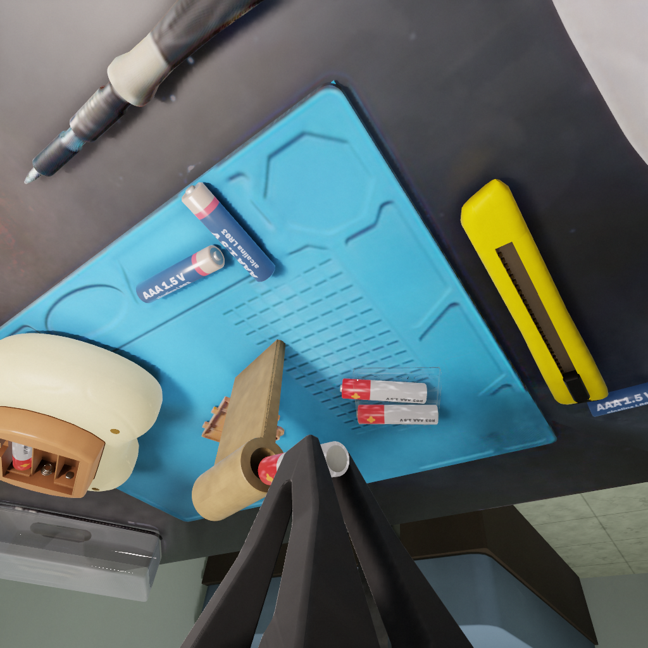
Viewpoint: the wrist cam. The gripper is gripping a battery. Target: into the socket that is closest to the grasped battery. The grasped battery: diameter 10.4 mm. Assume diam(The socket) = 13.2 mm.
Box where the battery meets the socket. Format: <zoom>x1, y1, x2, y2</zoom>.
<zoom>210, 420, 310, 520</zoom>
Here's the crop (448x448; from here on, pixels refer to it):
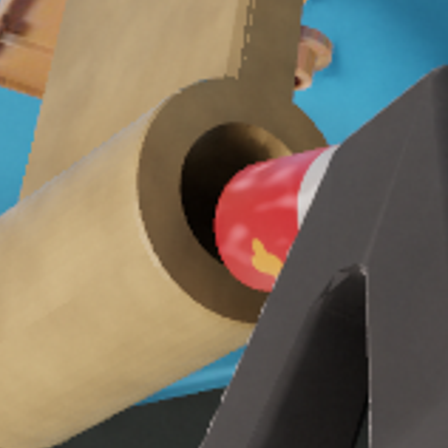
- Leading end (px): [261, 227]
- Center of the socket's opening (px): [246, 196]
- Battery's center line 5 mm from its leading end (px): [289, 221]
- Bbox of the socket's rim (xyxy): [180, 123, 310, 273]
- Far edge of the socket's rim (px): [299, 165]
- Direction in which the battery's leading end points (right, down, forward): [-0.57, 0.34, 0.75]
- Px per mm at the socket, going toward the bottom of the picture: 11.7
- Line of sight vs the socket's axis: 37°
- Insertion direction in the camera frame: [-0.61, 0.52, 0.60]
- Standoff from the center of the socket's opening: 3 mm
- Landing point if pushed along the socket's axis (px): [240, 239]
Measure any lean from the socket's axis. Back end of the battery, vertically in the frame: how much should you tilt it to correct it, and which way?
9°, up
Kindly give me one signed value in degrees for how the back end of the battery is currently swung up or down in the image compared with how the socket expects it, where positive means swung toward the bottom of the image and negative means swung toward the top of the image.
+9°
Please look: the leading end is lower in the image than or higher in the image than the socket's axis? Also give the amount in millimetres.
Lower, 3 mm
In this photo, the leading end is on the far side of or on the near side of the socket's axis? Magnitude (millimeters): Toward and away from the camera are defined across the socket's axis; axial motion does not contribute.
Near side, 3 mm
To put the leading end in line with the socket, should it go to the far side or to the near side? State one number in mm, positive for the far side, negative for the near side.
3
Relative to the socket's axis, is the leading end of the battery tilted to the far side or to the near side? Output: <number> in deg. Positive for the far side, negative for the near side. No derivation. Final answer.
10
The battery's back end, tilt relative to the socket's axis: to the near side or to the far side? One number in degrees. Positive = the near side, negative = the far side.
10
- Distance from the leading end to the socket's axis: 4 mm
